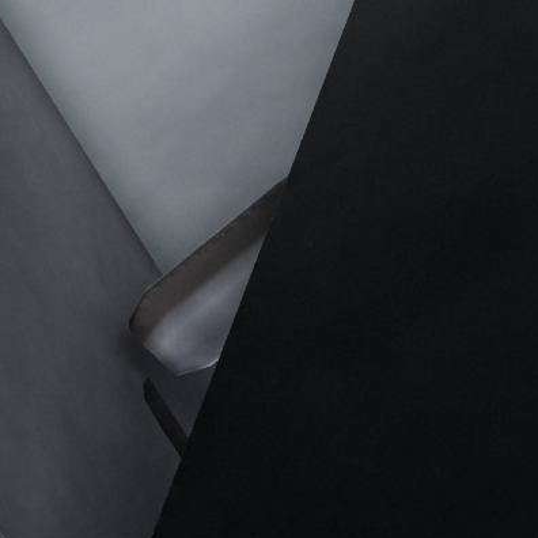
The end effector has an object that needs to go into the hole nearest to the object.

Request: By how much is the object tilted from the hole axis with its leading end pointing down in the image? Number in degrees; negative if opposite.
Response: 13

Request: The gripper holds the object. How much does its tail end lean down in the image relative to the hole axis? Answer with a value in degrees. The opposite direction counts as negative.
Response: -13

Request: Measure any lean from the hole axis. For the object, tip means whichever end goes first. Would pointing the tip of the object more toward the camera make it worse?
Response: No

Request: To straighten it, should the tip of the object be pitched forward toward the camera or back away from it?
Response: The tip should be pitched forward toward the camera.

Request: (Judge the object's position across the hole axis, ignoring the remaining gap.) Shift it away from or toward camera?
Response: Away

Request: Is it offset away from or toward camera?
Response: Toward
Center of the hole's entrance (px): [173, 429]
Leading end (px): [152, 344]
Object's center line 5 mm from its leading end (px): [207, 299]
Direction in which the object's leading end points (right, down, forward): [-0.78, 0.63, -0.07]
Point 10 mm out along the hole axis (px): [297, 367]
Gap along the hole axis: 2.1 mm
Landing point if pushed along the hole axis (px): [124, 358]
